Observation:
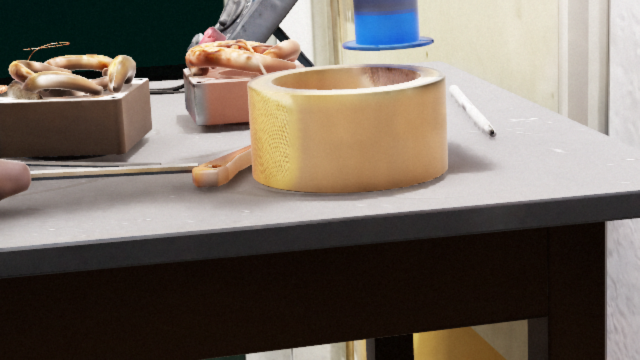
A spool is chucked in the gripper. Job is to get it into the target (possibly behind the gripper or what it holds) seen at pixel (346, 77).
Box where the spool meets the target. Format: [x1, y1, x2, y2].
[210, 0, 550, 340]
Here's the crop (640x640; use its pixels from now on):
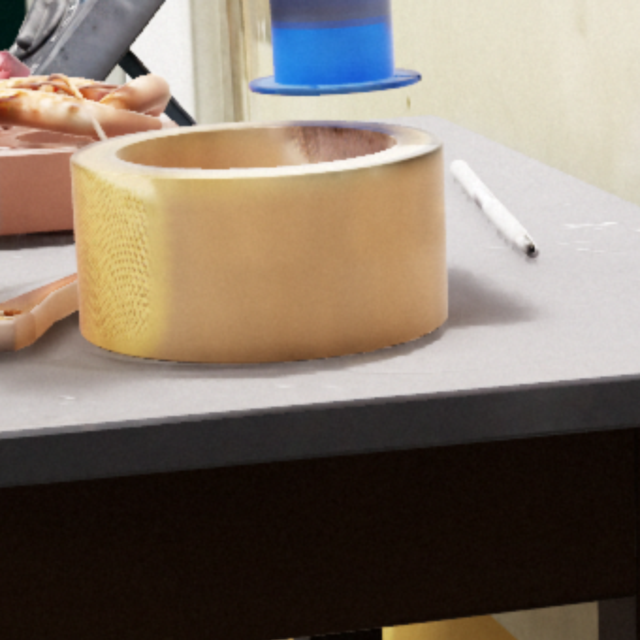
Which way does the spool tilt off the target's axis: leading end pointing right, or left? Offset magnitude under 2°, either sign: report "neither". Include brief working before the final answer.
Leading end at [335, 84]
20 mm back along its center line: [331, 15]
If it were straight, that would be at [332, 15]
The difference has a component of 1.1 px left
At about 3.47 px/mm, that's 1.1 / 3.47 = 0.3 mm
Its tail end leans asin(0.3 / 20) = 1° that way, so its leading end points right
Final answer: neither
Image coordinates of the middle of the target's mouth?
[257, 146]
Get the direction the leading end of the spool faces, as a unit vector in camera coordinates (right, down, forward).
[0.06, 0.98, 0.21]
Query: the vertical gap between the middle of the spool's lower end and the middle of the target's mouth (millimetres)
12.0
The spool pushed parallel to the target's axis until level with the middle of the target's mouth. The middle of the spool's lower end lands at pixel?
[336, 125]
